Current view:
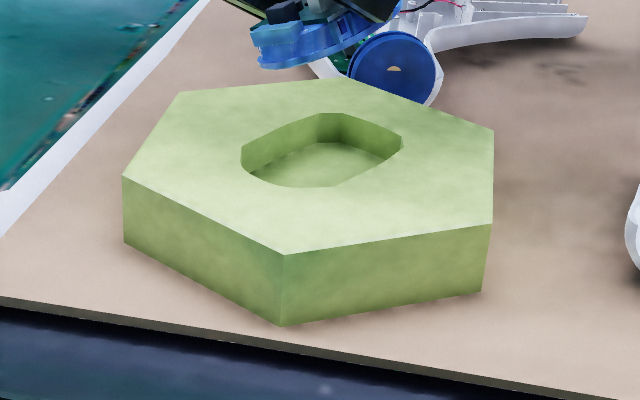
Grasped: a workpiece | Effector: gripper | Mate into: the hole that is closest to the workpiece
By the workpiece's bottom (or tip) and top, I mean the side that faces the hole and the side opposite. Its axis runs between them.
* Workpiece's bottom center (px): (332, 41)
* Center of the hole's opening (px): (320, 149)
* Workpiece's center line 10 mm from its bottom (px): (321, 6)
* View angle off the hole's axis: 64°
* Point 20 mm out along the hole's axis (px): (324, 84)
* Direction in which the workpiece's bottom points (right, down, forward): [0.31, 0.88, 0.36]
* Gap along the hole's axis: 31.8 mm
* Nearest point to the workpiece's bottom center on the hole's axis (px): (327, 44)
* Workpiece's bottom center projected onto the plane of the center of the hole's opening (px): (325, 145)
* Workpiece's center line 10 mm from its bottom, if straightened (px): (335, 6)
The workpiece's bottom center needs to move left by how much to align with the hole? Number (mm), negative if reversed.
1.3
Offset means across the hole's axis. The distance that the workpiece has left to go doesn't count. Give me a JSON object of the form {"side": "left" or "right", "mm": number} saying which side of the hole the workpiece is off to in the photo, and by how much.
{"side": "right", "mm": 1.3}
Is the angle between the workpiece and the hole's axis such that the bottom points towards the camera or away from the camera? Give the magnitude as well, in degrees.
6° towards
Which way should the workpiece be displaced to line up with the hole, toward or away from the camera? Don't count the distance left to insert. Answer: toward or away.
toward
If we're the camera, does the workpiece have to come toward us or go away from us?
toward us
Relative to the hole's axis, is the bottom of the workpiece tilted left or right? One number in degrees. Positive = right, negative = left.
22
